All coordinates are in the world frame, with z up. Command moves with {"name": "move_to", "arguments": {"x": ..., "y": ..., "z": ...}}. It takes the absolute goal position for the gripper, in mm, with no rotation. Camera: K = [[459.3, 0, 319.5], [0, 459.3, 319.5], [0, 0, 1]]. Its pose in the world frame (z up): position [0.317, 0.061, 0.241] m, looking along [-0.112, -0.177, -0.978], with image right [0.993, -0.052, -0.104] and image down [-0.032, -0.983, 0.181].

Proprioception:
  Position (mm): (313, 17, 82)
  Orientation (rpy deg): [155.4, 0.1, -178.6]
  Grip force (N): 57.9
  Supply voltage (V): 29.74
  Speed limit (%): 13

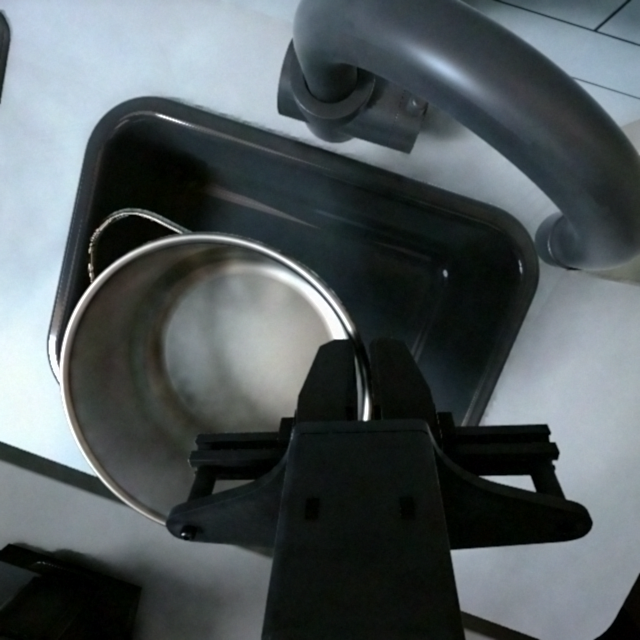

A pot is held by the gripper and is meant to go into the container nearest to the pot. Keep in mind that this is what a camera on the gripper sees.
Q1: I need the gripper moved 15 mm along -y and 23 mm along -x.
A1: {"name": "move_to", "arguments": {"x": 290, "y": 2, "z": 82}}

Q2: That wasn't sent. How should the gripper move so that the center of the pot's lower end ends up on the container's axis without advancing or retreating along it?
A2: {"name": "move_to", "arguments": {"x": 322, "y": 30, "z": 82}}
